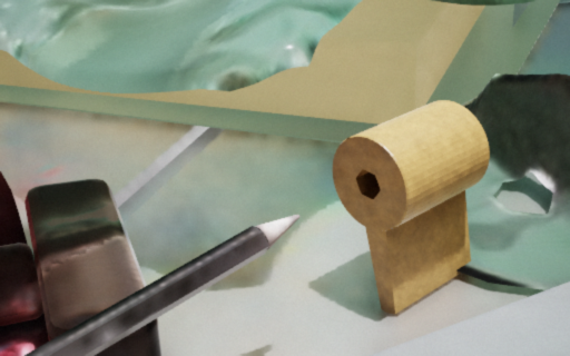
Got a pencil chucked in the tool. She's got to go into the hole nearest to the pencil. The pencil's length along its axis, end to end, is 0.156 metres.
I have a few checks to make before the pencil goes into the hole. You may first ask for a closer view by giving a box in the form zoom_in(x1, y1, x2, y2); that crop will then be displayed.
zoom_in(210, 100, 450, 340)
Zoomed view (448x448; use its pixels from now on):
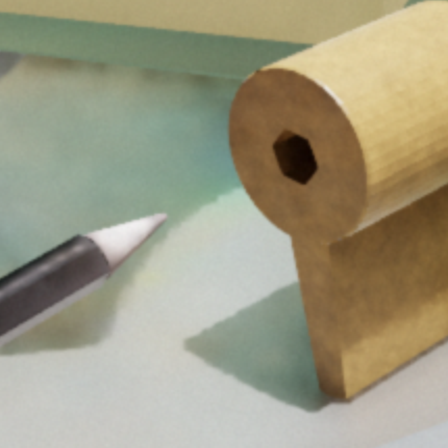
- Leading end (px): (165, 216)
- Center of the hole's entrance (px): (294, 156)
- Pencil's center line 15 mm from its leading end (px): (77, 267)
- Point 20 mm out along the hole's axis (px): (194, 204)
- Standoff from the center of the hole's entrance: 26 mm
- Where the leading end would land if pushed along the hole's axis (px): (300, 152)
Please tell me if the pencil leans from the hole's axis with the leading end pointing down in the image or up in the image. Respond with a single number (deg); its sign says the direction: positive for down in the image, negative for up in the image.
-4
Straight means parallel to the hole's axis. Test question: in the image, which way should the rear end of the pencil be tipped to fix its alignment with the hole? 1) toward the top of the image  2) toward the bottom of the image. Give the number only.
1
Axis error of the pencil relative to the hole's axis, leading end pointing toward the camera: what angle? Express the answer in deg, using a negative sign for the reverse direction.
6
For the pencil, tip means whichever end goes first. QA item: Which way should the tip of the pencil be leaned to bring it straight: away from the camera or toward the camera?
The tip should be leaned 6° away from the camera.
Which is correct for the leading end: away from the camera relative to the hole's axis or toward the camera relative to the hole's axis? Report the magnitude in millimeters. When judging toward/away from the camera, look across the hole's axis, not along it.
2 mm toward
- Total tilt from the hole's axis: 7°
